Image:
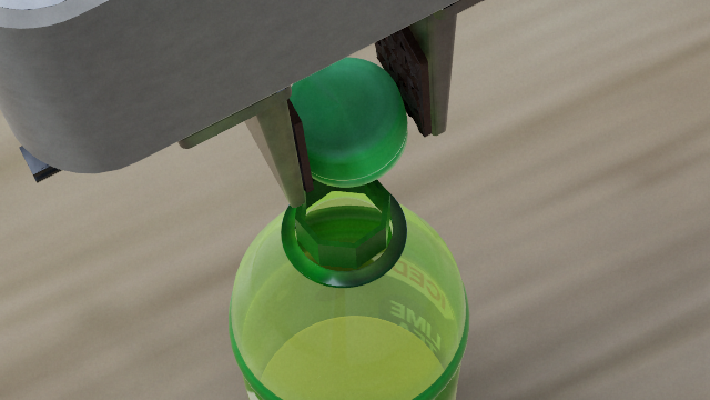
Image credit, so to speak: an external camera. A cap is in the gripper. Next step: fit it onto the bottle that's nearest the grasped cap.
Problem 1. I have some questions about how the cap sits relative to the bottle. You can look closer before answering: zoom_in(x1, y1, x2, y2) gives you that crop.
zoom_in(240, 40, 500, 300)
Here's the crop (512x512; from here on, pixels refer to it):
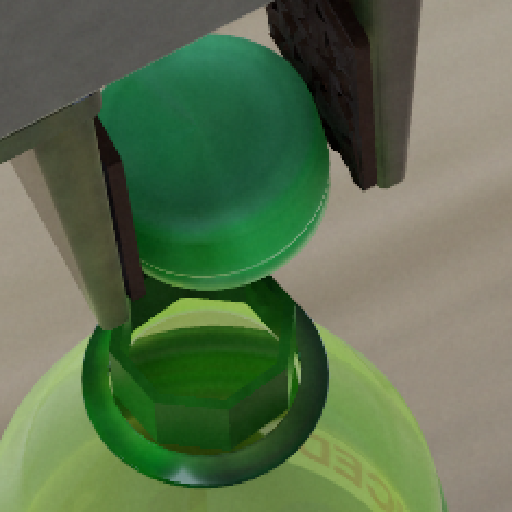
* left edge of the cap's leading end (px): (103, 203)
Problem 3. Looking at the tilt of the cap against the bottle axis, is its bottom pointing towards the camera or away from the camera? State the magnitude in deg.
towards, 1°
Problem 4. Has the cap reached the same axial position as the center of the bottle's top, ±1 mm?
no
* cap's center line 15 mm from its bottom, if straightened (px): (213, 129)
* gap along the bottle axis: 14.6 mm
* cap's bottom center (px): (216, 190)
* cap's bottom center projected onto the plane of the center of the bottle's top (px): (219, 246)
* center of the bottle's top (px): (202, 326)
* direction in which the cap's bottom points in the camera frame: [0.14, 0.48, 0.86]
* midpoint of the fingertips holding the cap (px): (207, 166)
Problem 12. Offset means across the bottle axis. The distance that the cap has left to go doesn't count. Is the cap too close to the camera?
No.
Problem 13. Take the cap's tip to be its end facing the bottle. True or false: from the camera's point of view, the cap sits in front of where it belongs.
False
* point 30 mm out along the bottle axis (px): (196, 210)
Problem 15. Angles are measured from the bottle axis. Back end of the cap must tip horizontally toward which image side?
Right
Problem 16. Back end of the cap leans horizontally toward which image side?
Left
